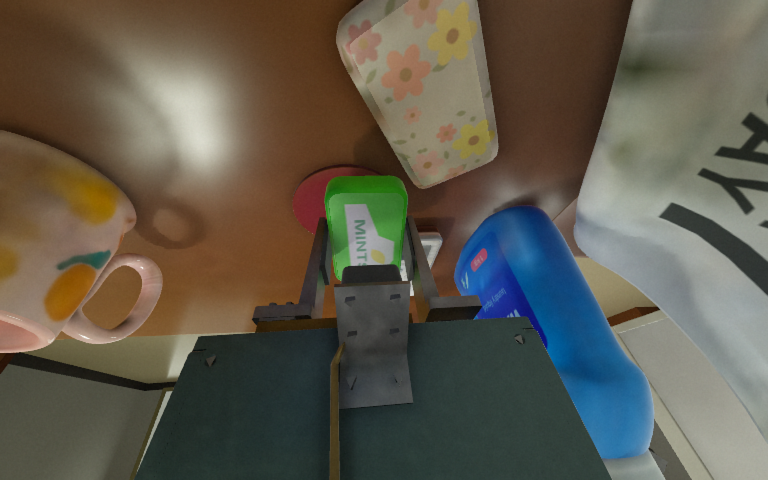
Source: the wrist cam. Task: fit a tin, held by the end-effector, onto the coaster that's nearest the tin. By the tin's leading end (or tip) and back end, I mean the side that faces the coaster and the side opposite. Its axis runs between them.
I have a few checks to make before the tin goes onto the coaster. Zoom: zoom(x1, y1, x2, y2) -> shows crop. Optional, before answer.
zoom(200, 70, 490, 360)
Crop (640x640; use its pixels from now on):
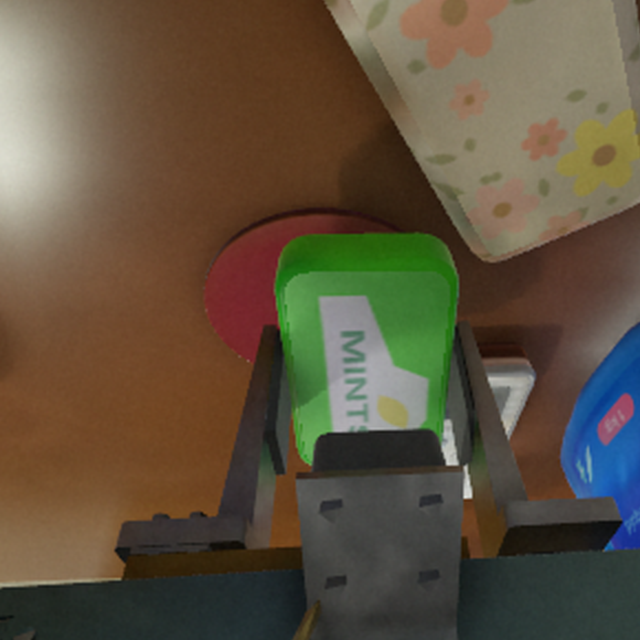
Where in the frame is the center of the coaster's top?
(327, 312)
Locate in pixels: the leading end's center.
(367, 344)
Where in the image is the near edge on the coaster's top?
(319, 213)
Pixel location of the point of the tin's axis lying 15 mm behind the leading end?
(369, 371)
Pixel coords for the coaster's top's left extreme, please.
(205, 315)
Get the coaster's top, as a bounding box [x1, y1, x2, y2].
[204, 214, 444, 381]
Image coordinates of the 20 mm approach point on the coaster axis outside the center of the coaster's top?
(328, 351)
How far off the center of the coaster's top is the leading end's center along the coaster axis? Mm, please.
27.2 mm
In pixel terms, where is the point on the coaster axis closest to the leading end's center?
(328, 367)
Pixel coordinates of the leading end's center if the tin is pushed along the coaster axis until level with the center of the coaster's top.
(363, 289)
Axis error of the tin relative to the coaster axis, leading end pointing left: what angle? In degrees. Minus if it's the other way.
-1
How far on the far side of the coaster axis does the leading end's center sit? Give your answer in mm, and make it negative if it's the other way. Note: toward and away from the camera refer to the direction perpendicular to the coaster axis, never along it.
-11.8
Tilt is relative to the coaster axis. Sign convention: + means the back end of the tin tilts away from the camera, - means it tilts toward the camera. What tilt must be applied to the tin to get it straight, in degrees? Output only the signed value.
+14
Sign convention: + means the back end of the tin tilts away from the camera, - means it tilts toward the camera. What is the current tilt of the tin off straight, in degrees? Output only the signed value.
-14
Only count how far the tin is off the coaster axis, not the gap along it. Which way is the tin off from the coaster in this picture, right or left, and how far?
Right, 14.2 mm
